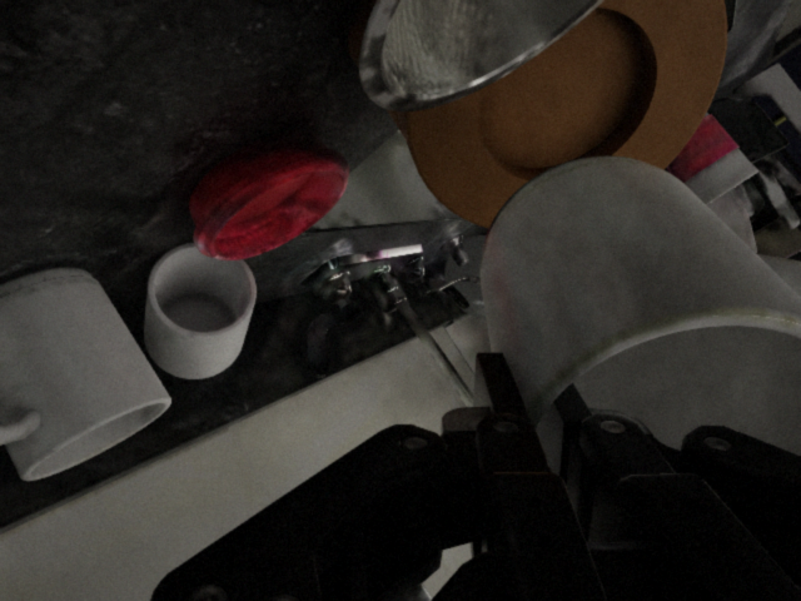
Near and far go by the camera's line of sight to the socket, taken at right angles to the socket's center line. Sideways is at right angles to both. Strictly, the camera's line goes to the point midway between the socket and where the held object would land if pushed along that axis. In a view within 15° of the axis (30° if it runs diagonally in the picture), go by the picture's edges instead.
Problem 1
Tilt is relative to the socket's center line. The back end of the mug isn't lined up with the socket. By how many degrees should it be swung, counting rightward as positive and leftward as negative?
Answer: +2.3°
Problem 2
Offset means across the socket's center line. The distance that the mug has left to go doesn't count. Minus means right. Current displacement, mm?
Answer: 25.3 mm
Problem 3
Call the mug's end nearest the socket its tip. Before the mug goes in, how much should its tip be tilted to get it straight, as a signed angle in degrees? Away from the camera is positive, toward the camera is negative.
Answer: -12.7°
